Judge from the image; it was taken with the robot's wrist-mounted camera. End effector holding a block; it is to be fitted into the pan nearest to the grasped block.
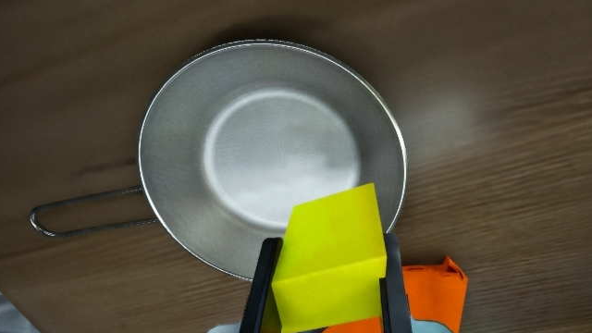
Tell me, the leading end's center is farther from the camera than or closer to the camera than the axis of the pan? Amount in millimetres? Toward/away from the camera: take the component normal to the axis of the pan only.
Farther, 3.4 mm
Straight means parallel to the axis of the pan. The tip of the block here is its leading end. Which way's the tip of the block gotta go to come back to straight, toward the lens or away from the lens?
Away
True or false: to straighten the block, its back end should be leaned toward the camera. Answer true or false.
true
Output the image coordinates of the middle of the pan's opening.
[275, 184]
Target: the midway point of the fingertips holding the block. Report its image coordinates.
[329, 248]
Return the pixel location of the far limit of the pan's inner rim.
[258, 278]
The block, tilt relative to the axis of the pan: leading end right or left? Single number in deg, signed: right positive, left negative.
0.7
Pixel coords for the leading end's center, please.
[333, 218]
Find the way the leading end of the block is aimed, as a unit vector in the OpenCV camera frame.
[0.03, -0.42, 0.90]
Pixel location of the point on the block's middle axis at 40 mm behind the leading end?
[327, 300]
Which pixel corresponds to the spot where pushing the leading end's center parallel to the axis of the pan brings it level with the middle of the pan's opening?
[333, 202]
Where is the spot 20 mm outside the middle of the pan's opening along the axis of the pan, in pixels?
[264, 206]
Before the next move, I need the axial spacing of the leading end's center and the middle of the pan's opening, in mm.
13.9 mm
